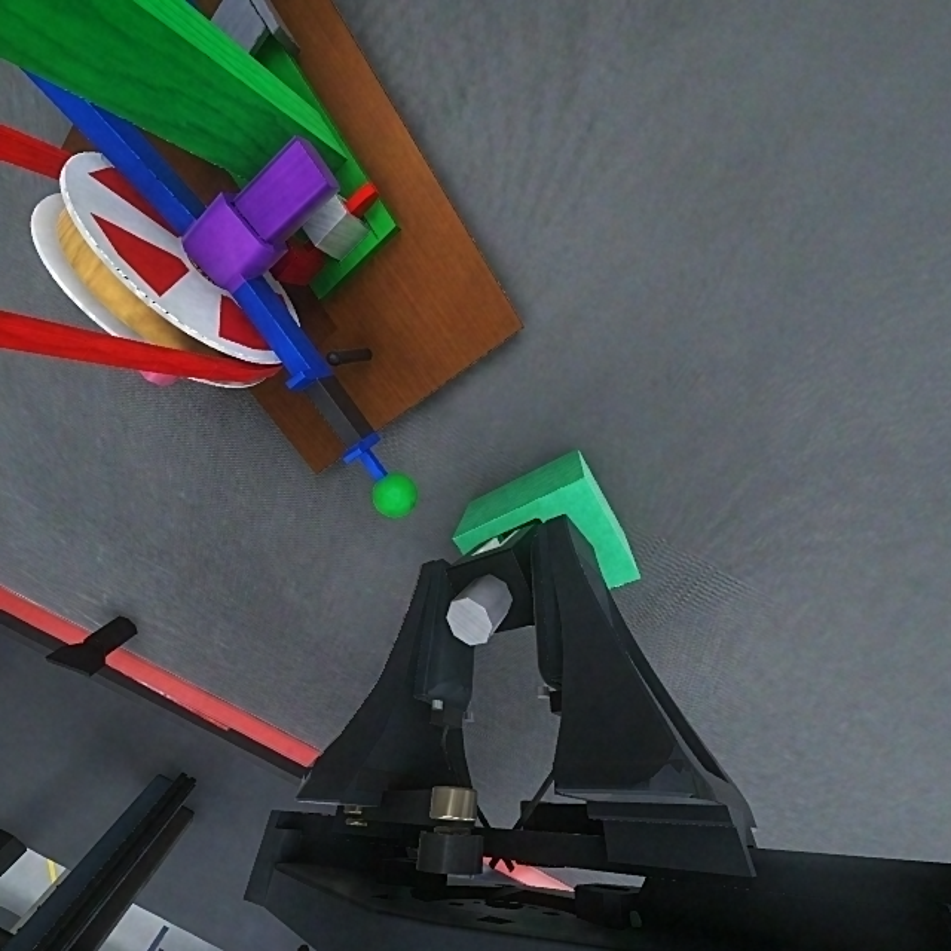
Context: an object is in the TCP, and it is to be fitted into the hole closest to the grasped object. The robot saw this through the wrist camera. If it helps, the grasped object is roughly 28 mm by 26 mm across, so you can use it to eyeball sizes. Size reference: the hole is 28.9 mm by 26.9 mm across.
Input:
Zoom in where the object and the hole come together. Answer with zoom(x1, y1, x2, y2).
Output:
zoom(340, 440, 660, 760)
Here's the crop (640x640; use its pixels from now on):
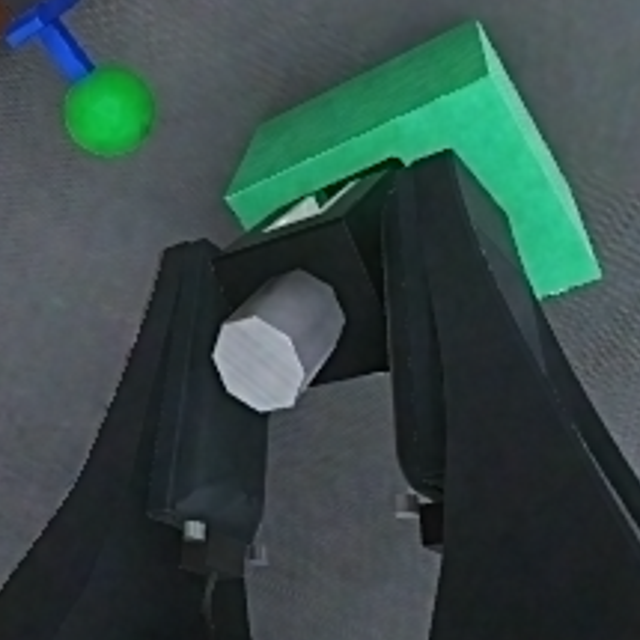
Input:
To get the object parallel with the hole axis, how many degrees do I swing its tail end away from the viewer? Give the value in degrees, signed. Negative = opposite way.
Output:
+10
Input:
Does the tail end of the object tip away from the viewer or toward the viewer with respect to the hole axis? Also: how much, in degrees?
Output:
10° toward
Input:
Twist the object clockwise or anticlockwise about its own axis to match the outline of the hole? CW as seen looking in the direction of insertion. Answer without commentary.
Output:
Anticlockwise
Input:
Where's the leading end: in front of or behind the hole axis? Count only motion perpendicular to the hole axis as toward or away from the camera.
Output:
In front
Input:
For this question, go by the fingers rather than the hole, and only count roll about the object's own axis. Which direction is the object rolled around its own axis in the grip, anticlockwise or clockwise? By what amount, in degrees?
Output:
0°
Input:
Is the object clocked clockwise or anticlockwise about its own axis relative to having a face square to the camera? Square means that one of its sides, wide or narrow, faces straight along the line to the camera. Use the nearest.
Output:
Clockwise
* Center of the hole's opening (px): [368, 230]
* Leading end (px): [359, 246]
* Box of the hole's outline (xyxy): [279, 154, 459, 300]
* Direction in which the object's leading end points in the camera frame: [0.43, -0.15, 0.89]
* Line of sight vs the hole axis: 34°
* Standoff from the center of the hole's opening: 9.4 mm
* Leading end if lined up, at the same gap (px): [365, 256]
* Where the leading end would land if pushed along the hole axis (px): [363, 220]
